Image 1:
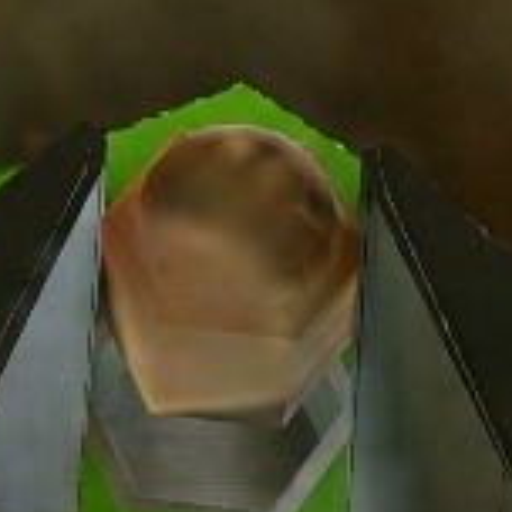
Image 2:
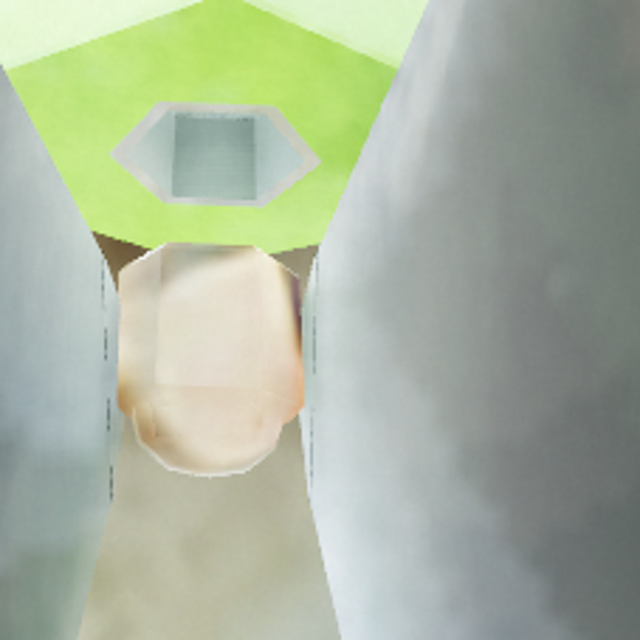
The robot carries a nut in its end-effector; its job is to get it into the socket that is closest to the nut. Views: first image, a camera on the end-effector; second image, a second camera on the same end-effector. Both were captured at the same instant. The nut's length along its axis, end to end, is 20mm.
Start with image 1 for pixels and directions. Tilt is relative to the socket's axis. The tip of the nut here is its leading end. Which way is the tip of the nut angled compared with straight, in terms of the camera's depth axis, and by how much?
Toward the camera, 8°

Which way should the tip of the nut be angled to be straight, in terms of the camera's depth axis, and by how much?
Away from the camera, 8°

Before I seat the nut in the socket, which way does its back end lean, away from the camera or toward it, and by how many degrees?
Away from the camera, by 8 degrees.
